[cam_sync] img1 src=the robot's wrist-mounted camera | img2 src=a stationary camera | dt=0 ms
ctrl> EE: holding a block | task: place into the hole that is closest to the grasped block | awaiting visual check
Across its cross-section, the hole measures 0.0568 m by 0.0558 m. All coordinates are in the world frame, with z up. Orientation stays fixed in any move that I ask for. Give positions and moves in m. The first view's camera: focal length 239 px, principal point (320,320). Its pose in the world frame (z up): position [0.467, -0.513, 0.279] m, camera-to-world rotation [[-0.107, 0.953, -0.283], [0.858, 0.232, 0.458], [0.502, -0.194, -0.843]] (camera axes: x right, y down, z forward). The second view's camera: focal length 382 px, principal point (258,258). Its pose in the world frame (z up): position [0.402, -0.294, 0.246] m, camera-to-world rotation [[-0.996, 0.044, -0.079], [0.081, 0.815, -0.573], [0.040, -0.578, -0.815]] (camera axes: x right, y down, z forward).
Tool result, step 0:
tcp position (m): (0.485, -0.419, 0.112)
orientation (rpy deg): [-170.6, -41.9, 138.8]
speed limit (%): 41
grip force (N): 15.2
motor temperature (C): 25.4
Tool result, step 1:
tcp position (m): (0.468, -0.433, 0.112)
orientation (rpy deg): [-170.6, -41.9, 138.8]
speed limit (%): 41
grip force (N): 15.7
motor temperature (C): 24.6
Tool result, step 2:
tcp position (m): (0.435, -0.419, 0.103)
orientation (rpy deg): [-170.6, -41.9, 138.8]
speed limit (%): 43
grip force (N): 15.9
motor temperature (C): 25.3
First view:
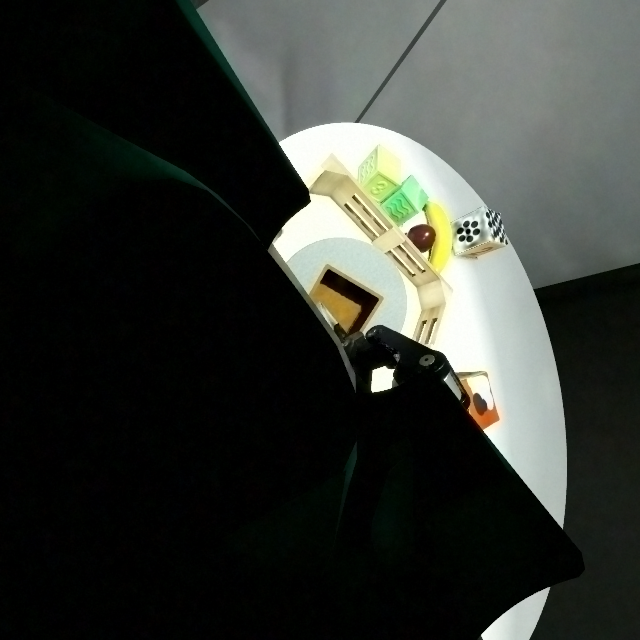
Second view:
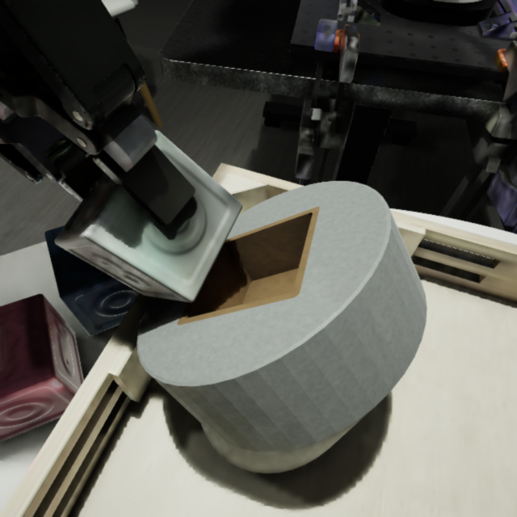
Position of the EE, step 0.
(0.485, -0.419, 0.112)
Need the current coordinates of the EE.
(0.435, -0.419, 0.103)
